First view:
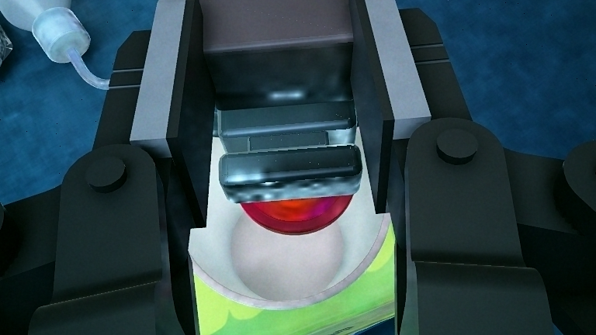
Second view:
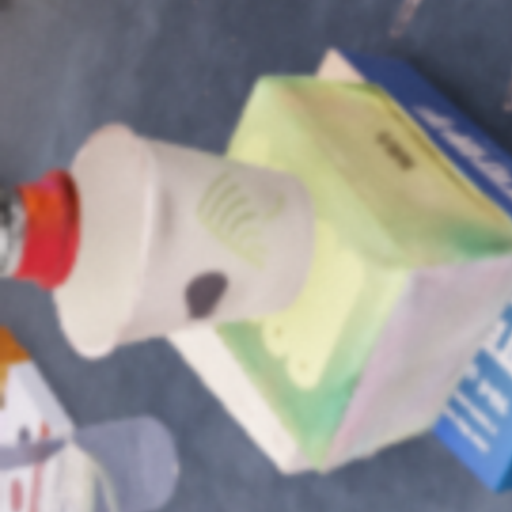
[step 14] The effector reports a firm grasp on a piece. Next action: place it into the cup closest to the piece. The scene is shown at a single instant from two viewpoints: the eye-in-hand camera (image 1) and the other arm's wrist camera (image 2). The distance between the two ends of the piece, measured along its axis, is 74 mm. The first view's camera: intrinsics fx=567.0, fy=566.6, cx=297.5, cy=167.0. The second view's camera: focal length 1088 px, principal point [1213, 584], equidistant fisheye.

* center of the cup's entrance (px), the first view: [279, 194]
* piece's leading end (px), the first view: [295, 178]
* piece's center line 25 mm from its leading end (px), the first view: [291, 144]
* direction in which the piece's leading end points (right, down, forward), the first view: [0.04, 0.38, 0.92]
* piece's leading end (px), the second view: [61, 228]
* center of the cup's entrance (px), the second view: [97, 240]
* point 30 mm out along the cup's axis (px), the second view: [24, 243]
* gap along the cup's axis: 13.5 mm
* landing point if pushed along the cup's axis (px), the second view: [93, 227]
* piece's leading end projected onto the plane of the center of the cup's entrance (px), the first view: [296, 191]
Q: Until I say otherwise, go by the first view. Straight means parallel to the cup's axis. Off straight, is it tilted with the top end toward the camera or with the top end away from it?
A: Top away
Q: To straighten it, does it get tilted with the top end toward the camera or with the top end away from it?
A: Top toward
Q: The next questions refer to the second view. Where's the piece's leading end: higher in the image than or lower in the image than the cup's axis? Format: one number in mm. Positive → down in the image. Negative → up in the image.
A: -4.1
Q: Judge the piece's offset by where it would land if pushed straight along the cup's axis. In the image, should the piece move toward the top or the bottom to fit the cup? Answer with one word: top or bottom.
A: bottom
